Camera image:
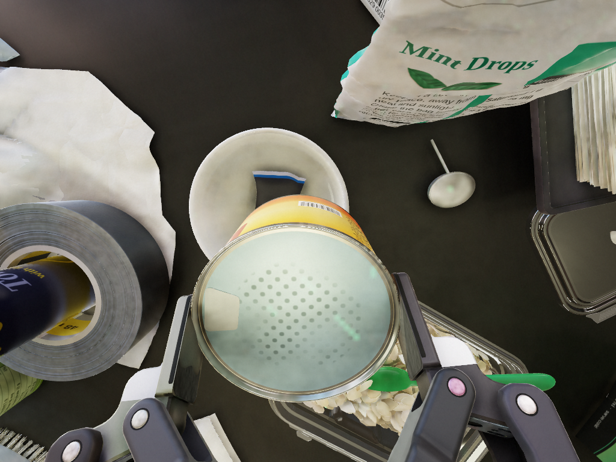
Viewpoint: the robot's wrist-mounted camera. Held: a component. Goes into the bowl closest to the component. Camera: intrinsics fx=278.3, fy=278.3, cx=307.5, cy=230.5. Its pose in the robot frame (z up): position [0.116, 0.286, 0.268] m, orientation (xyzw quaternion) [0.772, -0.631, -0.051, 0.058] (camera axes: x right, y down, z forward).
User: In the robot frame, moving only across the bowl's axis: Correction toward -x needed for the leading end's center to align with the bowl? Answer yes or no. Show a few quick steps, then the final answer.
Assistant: Move to the right ≈ -23.8 mm, along [0.20, -0.98, 0.00]
Move toward the bottom of the picture ≈ -28.0 mm, along [-0.98, -0.20, 0.00]
x: -23.8 × 0.2 + -28.0 × -0.98 = 22.7 mm
Final answer: no

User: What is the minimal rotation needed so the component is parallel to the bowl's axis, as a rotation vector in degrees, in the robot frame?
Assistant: [-2, 10, 0]

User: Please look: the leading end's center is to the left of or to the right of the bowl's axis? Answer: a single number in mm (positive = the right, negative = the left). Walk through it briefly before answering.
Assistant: Leading end at [300, 262], bowl at [268, 211]
Gap along the axis ≈ 35.2 mm
Pushed straight in, it lands at [301, 249]
Its miss has a component of 32.7 px to the right
Scale that way ≈ 1.37 px/mm
Offset = 32.7 / 1.37 = 23.9 mm
Final answer: +23.9

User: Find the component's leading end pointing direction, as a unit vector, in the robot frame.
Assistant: [0.17, 0.04, -0.99]

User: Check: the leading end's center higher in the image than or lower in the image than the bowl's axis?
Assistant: lower

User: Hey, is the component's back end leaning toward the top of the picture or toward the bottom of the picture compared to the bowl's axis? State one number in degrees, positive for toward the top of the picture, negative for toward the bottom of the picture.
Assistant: -10

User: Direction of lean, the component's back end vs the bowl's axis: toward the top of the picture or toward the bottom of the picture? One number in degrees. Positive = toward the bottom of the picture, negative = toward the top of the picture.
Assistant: +10

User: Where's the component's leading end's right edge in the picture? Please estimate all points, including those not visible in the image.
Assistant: [369, 262]

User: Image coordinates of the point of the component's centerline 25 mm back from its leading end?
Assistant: [298, 282]

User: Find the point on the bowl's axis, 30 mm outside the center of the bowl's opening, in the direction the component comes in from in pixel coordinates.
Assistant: [261, 215]

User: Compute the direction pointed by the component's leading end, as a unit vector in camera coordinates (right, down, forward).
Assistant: [0.00, -0.32, 0.95]

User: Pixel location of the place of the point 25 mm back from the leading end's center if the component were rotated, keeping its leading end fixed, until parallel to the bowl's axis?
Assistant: [298, 274]

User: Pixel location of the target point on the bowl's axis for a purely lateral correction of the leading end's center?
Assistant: [260, 216]
